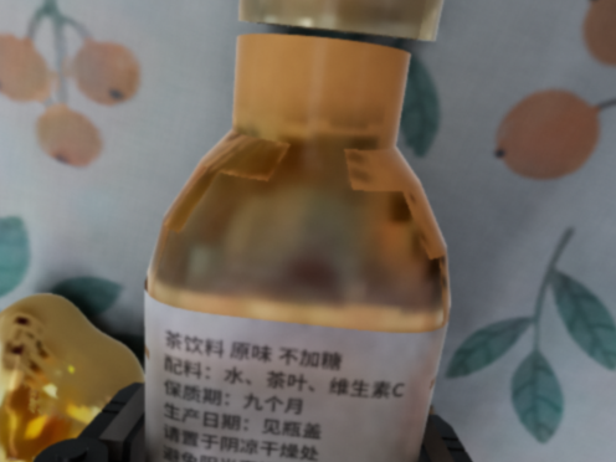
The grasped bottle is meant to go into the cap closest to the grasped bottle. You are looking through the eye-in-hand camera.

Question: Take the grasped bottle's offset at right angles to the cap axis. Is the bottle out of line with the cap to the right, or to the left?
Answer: left
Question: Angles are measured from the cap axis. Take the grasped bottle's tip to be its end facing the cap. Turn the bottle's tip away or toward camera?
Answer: toward
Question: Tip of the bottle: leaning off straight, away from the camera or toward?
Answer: Away
